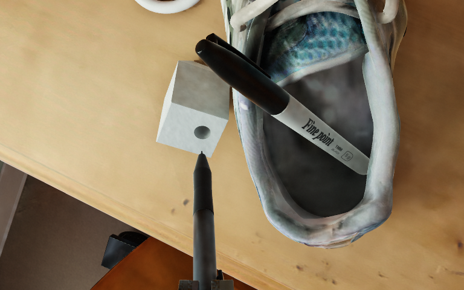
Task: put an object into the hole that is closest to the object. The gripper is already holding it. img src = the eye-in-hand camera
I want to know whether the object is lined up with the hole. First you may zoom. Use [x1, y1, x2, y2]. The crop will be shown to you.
[160, 110, 260, 210]
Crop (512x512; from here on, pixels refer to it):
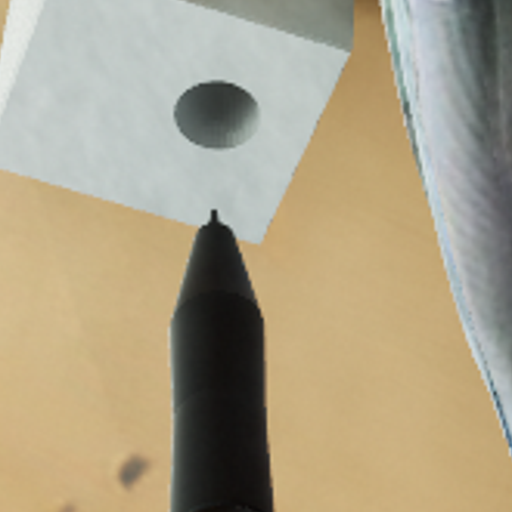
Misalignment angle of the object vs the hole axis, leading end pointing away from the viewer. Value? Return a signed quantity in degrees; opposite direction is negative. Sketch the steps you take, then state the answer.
If it were straight, the object would be seen about 40° from end-on
It's seen about 34° from end-on
Its back end leans 40 - 34 = 6° toward the viewer, so its leading end points away from the viewer
So: 6
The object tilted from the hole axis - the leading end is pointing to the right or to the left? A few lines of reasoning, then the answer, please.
Leading end at [213, 210]
30 mm back along its center line: [223, 393]
If it were straight, that would be at [195, 419]
The difference has a component of 25.6 px to the right
At about 11.08 px/mm, that's 25.6 / 11.08 = 2.3 mm
Its back end leans asin(2.3 / 30) = 4° that way, so its leading end points to the left
So: Left
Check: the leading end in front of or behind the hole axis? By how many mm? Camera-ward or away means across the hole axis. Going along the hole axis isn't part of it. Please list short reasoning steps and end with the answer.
Leading end at [213, 210], hole at [217, 115]
Gap along the axis ≈ 18.6 mm
Pushed straight in, it lands at [223, 98]
Its miss has a component of 17.8 px toward the viewer
Scale that way ≈ 7.53 px/mm
Offset = 17.8 / 7.53 = 2.4 mm
So: In front, 2.4 mm
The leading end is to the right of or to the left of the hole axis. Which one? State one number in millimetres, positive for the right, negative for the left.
0.5
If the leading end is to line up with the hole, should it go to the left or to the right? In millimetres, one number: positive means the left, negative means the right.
0.5
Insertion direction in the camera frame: [0.01, -0.63, 0.78]
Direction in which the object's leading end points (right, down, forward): [-0.08, -0.54, 0.84]
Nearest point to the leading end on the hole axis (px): [207, 227]
